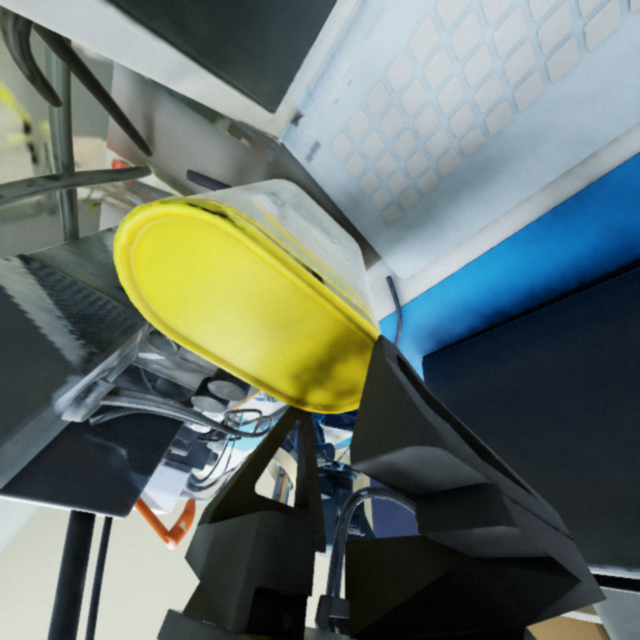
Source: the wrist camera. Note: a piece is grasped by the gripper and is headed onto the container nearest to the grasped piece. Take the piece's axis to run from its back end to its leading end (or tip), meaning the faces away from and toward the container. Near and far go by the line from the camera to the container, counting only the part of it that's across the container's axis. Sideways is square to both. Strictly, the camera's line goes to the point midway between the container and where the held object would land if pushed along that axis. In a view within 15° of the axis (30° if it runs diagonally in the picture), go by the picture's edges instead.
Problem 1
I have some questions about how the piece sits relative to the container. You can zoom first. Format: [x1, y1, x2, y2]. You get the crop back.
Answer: [100, 100, 490, 490]
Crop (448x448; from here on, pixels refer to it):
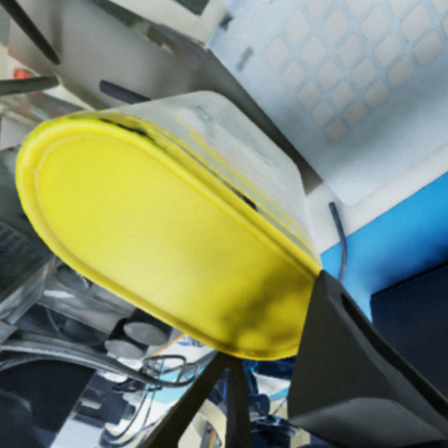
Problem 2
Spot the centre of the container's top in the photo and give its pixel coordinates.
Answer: (204, 243)
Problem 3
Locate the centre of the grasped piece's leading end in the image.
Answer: (196, 263)
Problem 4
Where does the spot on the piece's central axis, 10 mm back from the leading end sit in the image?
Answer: (190, 275)
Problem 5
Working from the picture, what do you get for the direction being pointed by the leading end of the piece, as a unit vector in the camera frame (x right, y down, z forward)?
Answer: [0.10, -0.56, 0.82]
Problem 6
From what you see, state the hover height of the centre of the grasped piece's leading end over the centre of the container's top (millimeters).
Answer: 15.2 mm
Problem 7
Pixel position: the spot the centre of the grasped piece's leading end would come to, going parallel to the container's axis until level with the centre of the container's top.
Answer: (204, 245)
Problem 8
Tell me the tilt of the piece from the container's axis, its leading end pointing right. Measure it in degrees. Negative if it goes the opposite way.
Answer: 2
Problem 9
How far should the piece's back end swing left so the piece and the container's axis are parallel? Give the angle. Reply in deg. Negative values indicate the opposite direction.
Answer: -2
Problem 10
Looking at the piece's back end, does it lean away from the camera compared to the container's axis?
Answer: No
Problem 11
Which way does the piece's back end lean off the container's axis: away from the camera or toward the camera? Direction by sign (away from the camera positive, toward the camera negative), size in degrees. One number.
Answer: -5
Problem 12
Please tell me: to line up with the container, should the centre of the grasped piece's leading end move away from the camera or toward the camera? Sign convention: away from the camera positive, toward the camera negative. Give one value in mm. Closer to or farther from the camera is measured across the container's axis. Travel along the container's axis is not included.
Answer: -1.2
